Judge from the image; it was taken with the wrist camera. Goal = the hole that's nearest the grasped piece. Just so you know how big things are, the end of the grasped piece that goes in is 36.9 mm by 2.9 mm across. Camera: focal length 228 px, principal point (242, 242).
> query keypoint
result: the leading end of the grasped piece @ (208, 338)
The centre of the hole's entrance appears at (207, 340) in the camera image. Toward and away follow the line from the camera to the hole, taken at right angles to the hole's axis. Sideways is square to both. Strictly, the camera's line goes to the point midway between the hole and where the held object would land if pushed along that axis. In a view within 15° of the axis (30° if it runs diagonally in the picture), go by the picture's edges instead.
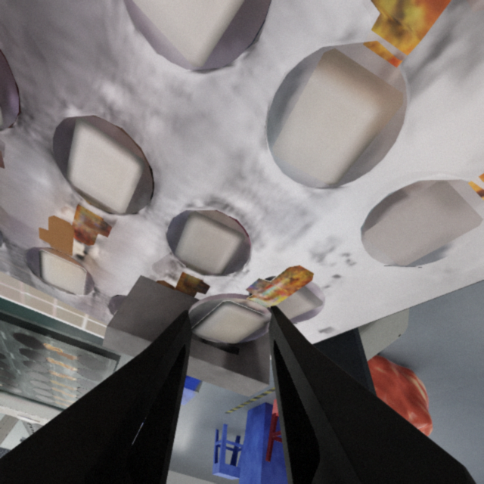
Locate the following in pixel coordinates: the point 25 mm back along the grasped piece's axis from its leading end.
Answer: (235, 318)
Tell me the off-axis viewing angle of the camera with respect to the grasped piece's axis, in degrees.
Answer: 35.6
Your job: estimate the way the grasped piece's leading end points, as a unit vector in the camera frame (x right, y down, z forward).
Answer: [-0.58, 0.60, 0.55]
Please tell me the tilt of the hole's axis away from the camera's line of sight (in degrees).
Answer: 30.2
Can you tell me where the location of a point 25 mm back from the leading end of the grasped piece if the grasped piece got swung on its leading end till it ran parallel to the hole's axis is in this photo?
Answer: (228, 316)
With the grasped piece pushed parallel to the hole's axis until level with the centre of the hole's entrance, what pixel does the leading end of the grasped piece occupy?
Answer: (207, 340)
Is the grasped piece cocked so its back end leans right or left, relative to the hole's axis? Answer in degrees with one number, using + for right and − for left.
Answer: 6.6
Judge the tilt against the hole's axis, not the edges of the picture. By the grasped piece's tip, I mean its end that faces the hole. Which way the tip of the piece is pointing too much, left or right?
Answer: It points too much to the left.
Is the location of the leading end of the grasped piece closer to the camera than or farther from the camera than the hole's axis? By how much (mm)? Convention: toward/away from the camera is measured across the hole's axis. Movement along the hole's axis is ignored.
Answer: 0 mm
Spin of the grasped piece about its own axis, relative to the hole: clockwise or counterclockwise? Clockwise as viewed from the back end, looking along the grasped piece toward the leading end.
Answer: counterclockwise
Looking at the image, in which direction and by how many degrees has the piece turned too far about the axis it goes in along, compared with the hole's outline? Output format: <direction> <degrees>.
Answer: counterclockwise 8.9
